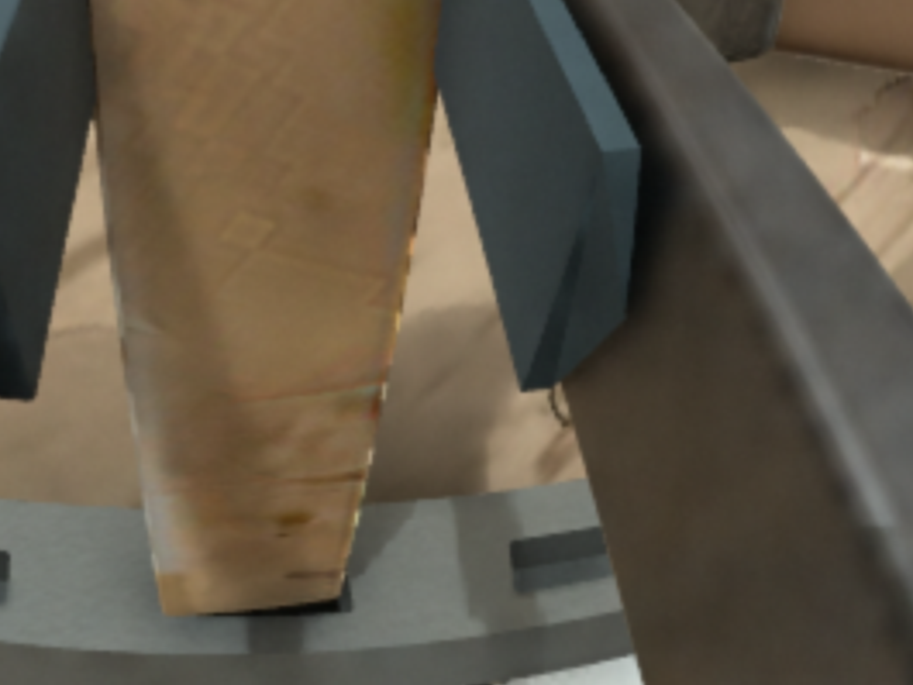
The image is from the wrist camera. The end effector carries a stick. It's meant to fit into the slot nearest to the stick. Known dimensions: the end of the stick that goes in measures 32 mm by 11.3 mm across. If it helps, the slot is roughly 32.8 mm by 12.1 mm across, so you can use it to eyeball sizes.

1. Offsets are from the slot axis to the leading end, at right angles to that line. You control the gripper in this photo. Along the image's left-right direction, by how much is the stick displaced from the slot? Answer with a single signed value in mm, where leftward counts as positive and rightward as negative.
+3 mm

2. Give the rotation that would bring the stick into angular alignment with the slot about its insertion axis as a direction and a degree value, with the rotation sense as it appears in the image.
clockwise 6 deg
